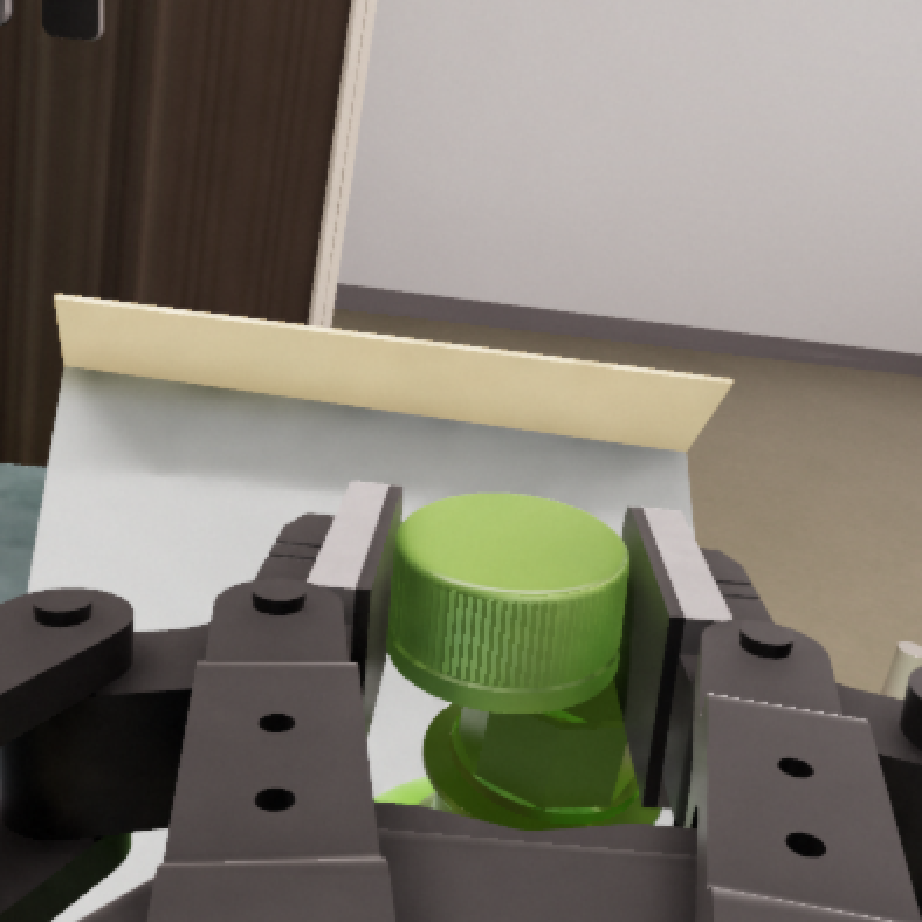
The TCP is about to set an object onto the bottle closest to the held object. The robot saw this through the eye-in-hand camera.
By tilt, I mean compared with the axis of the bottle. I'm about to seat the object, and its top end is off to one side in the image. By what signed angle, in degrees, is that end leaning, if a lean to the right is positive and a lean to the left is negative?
-6°

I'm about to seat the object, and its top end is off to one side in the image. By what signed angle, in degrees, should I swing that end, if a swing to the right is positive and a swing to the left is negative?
6°

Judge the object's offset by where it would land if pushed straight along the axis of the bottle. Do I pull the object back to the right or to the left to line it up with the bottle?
right

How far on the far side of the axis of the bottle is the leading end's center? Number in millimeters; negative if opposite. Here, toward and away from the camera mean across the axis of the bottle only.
-2.5

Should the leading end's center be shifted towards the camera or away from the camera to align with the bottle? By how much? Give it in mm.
2.5 mm away
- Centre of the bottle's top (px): (565, 675)
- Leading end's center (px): (502, 647)
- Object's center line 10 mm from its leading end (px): (509, 578)
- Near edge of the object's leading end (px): (483, 712)
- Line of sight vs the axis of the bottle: 59°
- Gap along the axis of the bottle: 3.4 mm
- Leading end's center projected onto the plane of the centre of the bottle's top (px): (497, 669)
